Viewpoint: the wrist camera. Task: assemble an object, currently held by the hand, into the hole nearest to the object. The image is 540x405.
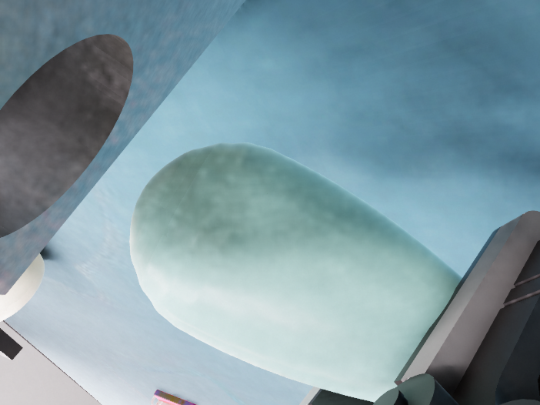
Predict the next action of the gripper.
Tilt the object's rear end 6 degrees toward the bottom of the picture and 4 degrees to the near side, pivoting on its leading end. Move the object 6 mm to the near side. Then push it straight in.
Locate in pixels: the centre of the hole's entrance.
(58, 140)
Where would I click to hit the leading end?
(141, 193)
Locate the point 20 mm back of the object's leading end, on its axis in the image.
(256, 253)
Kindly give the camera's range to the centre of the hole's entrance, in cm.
7.6 cm
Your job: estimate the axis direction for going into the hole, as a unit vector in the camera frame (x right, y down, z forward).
[-0.83, -0.56, -0.04]
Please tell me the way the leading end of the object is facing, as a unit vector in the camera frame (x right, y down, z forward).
[-0.87, -0.47, -0.13]
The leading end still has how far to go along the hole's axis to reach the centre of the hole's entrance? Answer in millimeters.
12 mm
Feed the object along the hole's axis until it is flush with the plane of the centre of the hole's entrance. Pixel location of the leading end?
(73, 148)
